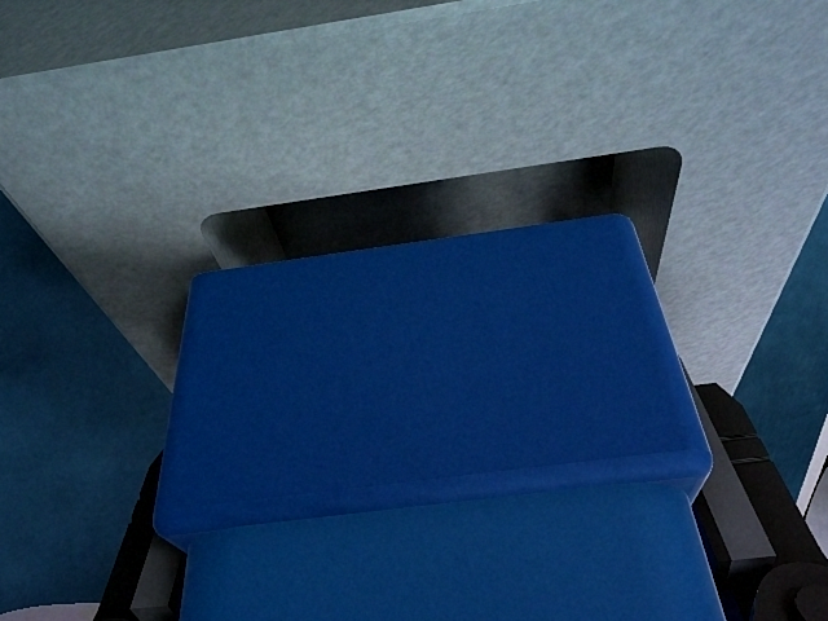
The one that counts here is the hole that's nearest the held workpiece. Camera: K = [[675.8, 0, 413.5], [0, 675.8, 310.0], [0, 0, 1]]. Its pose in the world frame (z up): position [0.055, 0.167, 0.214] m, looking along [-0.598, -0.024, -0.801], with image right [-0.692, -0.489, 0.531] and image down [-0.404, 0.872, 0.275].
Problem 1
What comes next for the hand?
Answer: Swing the held workpiece's back end 2 degrees toward the camera, pivoting on its leading end. Move the held workpiece 5 mm right and 6 mm toward the camera. Then guide it straight in.
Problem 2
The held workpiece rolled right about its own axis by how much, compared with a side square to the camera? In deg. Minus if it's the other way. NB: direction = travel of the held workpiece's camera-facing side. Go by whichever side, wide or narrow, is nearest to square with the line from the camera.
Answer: -4
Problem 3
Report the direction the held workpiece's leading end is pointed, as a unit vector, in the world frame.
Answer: [0.03, -0.69, -0.72]
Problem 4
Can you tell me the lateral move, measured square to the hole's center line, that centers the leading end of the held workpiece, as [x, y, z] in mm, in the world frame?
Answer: [1.5, -5.7, 5.1]
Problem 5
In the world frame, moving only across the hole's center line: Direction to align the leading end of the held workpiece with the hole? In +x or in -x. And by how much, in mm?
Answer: +x, 1 mm
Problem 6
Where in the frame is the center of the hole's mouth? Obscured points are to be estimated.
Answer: (455, 325)
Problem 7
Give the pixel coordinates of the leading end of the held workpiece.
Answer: (430, 359)
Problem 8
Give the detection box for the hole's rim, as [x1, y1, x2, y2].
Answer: [192, 142, 686, 436]
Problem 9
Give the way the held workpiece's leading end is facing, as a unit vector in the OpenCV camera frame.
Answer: [-0.06, -0.81, 0.58]
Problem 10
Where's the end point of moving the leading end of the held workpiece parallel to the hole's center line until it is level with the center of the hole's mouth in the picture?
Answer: (429, 347)
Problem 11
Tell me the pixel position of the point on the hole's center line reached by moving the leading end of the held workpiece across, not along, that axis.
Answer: (457, 337)
